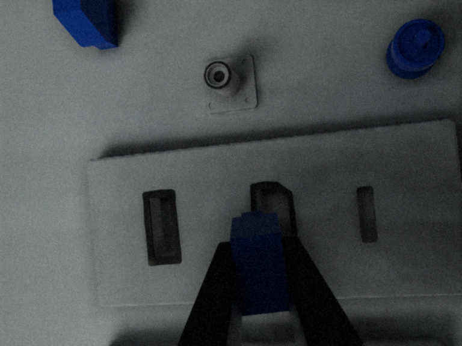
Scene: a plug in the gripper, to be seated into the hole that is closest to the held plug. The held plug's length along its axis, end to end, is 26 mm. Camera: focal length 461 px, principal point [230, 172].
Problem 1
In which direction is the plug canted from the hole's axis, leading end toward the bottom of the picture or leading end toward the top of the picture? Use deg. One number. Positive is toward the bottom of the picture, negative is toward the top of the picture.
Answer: -13
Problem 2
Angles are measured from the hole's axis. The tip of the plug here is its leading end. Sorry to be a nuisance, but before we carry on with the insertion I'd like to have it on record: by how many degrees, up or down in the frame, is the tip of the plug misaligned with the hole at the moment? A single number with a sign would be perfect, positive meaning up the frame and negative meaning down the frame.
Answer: +13°
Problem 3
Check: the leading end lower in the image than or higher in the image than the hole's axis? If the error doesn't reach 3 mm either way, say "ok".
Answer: Lower
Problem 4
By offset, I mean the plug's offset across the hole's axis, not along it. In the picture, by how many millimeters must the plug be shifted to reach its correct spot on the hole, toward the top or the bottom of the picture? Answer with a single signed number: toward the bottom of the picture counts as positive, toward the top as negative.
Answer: -5.4 mm
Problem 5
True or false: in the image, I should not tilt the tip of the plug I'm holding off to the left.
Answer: True
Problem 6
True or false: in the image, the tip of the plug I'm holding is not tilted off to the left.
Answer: False
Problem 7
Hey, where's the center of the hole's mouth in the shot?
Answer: [272, 218]
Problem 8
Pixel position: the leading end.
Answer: [258, 237]
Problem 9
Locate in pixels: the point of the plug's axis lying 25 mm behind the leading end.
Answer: [260, 273]
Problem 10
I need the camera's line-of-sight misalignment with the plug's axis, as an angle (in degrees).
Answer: 21 deg
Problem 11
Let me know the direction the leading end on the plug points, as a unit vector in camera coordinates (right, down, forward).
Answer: [0.04, -0.23, 0.97]
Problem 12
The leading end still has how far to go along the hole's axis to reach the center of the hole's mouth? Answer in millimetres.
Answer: Hard to tell when looking along the axis: probably 0 to 8 mm. A side view would settle it.
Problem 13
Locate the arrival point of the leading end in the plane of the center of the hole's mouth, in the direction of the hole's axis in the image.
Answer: [261, 235]
